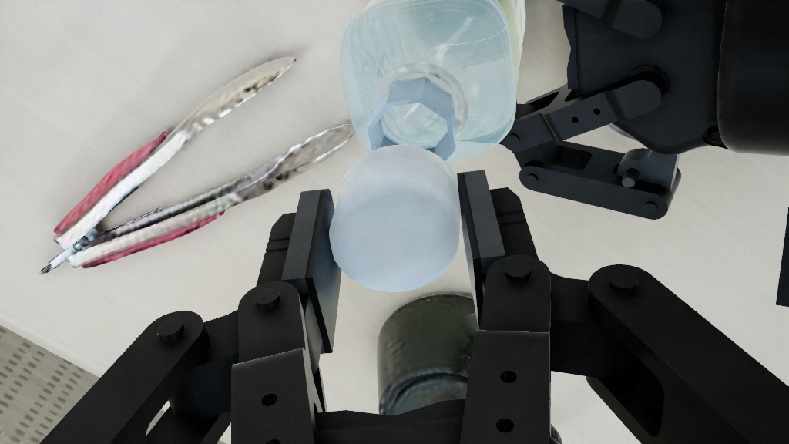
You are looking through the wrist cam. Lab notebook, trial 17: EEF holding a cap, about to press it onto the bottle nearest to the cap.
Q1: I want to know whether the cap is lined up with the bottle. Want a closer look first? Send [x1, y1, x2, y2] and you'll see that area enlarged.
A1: [280, 20, 550, 290]
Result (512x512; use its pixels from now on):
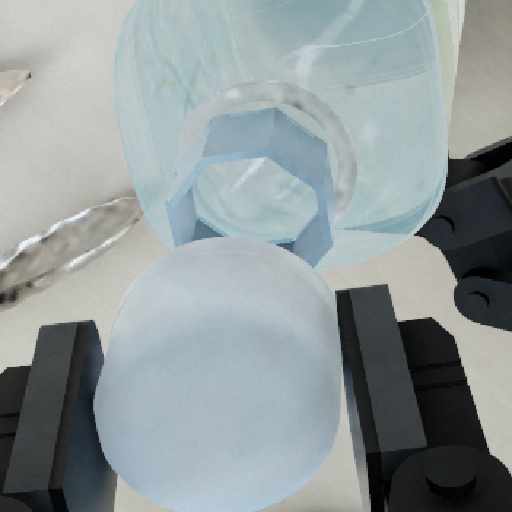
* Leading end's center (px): (228, 339)
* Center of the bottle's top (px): (249, 225)
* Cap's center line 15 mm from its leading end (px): (229, 399)
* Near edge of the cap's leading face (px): (246, 236)
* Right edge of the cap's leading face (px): (341, 354)
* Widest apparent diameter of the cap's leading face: 231 px
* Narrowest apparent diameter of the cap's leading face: 198 px
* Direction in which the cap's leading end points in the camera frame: [0.00, -0.54, 0.84]
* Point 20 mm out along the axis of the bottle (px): (239, 287)
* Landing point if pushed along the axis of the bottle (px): (248, 226)
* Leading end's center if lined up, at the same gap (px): (229, 338)
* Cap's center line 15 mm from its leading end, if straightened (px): (217, 400)
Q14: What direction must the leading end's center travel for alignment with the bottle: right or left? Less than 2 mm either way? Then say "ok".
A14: ok
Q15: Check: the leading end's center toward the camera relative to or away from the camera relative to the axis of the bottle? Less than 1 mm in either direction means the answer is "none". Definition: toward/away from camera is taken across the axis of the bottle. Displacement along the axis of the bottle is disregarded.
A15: none
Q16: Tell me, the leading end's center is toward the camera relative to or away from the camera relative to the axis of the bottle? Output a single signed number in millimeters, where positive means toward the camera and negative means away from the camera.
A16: 0
